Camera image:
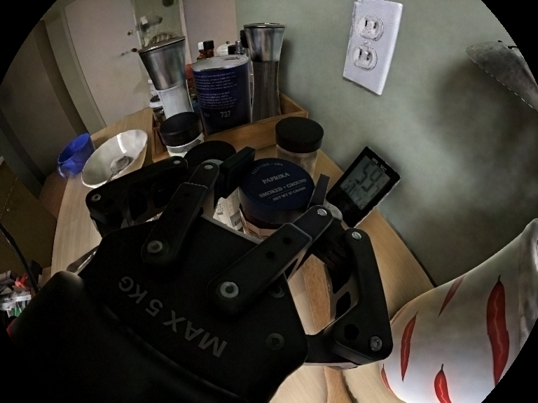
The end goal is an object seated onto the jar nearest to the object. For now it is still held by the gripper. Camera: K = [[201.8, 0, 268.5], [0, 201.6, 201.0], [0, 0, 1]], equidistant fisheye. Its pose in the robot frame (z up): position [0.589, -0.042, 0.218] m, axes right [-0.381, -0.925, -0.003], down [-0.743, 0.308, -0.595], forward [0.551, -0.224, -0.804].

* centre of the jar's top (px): [270, 202]
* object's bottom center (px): [274, 194]
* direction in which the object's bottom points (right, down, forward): [-0.13, 0.65, 0.75]
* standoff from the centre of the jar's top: 5.8 mm
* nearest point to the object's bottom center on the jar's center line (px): [270, 197]
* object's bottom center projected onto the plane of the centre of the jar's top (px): [274, 199]

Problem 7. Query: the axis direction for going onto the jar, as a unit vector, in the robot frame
[0.00, 0.00, -1.00]

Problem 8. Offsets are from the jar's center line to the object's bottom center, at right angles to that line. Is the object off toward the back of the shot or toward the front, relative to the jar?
Toward the back

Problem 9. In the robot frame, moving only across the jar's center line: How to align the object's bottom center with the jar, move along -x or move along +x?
-x

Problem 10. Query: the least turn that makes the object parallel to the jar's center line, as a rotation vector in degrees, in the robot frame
[-9, -1, 0]

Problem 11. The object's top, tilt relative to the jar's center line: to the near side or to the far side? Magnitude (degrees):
5 deg to the far side

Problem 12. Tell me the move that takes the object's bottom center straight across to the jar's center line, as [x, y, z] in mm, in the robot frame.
[-1.3, 3.8, 0.0]

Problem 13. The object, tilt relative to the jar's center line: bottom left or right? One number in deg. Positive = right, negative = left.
-8

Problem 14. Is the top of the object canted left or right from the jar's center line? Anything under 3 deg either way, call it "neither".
right

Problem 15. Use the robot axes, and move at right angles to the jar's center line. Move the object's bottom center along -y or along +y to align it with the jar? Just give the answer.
+y
